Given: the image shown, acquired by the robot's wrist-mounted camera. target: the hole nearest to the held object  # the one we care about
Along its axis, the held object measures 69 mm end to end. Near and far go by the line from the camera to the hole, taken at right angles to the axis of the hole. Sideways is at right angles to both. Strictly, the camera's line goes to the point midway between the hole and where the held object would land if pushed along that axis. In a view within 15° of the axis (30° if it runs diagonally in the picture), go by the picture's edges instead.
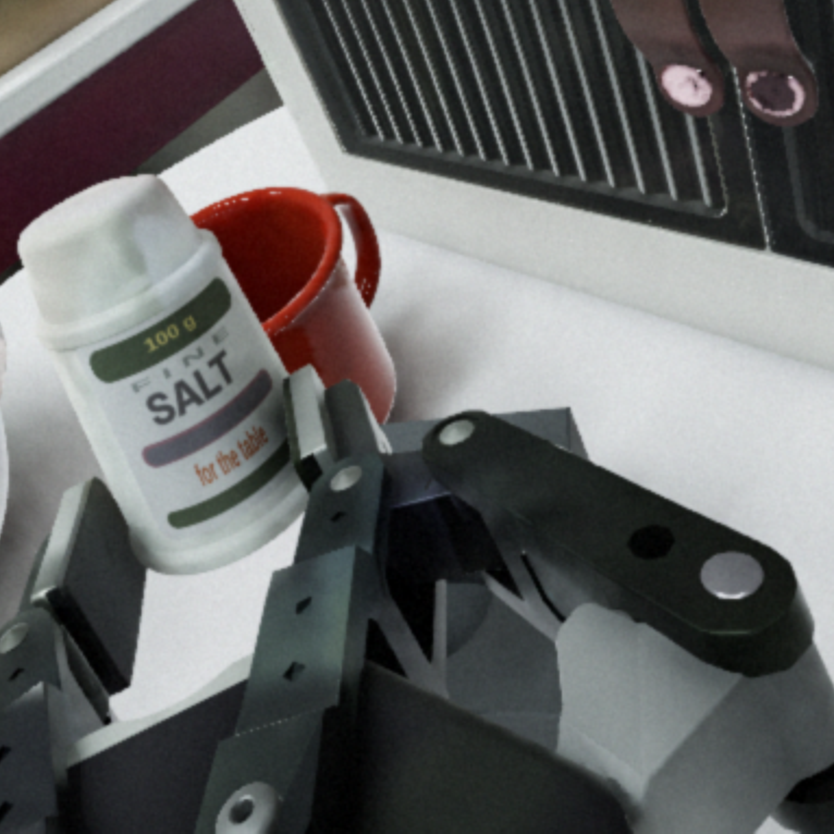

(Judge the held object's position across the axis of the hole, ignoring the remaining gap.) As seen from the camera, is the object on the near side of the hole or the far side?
near

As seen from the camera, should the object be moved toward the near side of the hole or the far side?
far

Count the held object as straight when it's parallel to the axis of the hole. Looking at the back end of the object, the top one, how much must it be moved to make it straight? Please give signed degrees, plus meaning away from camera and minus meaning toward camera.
-15°

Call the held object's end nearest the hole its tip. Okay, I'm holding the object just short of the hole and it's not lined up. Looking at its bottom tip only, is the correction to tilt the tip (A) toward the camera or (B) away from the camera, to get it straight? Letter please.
B

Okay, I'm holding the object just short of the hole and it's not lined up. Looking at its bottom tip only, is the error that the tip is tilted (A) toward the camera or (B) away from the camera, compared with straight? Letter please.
A

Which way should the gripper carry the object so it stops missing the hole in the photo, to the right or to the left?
It should carry it to the right.

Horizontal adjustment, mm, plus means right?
22.9 mm
